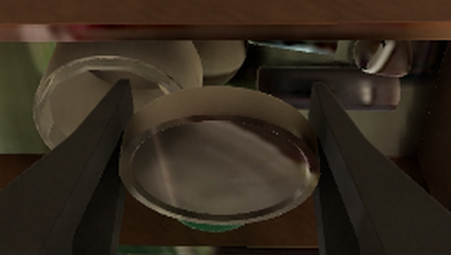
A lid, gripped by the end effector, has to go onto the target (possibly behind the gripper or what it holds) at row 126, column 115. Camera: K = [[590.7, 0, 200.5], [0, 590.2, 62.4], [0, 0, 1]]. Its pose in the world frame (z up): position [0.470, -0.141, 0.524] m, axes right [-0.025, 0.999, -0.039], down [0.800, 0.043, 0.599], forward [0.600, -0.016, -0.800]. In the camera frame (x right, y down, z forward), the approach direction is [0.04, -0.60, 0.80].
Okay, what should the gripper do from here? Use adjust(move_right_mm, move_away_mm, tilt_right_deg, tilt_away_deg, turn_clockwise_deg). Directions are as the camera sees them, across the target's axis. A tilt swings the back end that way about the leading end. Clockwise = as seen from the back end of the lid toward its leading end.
adjust(-30.3, 9.5, -1, -10, 0)

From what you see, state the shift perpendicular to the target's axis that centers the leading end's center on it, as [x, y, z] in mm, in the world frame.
[6.4, -31.1, 0.0]

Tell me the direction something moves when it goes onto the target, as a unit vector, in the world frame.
[0.00, 0.00, -1.00]

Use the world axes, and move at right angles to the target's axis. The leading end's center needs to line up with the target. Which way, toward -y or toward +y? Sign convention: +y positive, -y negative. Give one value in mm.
-31.1

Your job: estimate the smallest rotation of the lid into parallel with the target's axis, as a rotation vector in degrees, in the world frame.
[0, -10, 0]

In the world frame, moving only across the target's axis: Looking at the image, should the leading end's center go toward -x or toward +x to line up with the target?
+x

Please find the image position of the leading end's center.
[219, 148]

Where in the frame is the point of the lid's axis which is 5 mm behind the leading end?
[218, 163]

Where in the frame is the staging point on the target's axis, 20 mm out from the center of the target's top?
[103, 176]

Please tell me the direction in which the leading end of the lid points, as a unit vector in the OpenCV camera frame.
[0.04, -0.73, 0.68]

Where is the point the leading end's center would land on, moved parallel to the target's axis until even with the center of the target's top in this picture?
[219, 115]

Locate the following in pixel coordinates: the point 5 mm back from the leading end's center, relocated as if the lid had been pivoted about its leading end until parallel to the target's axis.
[219, 161]
